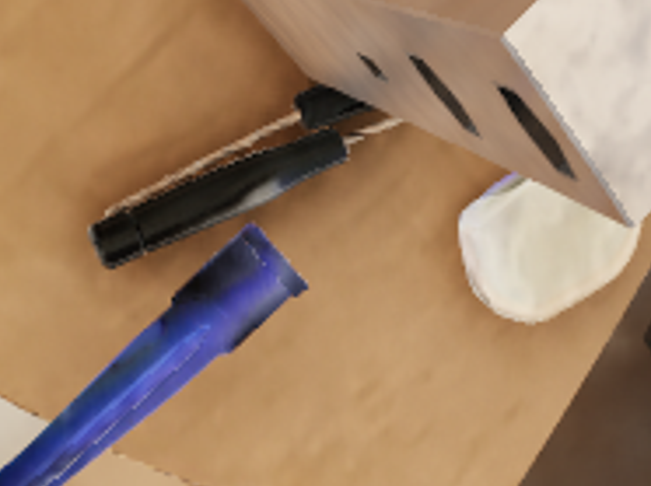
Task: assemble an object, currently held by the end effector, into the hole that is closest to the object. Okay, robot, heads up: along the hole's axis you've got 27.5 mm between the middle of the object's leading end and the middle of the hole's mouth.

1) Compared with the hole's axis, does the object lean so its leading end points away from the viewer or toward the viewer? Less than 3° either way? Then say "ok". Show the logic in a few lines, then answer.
If it were straight, the object would be seen about 88° from end-on
It's seen about 87° from end-on
Its tail end leans 88 - 87 = 1° toward the viewer, so its leading end points away from the viewer
=> ok
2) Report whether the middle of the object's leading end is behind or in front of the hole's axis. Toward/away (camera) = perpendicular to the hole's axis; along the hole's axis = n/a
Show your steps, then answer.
Leading end at [281, 253], hole at [445, 96]
Gap along the axis ≈ 27.5 mm
Pushed straight in, it lands at [433, 102]
Its miss has a component of 13.2 px away from the viewer
Scale that way ≈ 1.85 px/mm
Offset = 13.2 / 1.85 = 7.1 mm
=> behind
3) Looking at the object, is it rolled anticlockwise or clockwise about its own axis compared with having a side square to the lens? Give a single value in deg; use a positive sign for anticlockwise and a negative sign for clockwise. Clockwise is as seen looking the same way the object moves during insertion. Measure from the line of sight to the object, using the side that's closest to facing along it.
-28
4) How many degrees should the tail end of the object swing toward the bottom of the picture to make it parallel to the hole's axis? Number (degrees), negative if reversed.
2
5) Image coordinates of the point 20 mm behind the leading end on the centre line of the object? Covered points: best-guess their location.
[163, 361]
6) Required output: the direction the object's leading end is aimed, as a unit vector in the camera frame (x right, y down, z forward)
[0.74, -0.68, -0.03]
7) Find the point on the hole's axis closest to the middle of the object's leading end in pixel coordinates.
[285, 254]
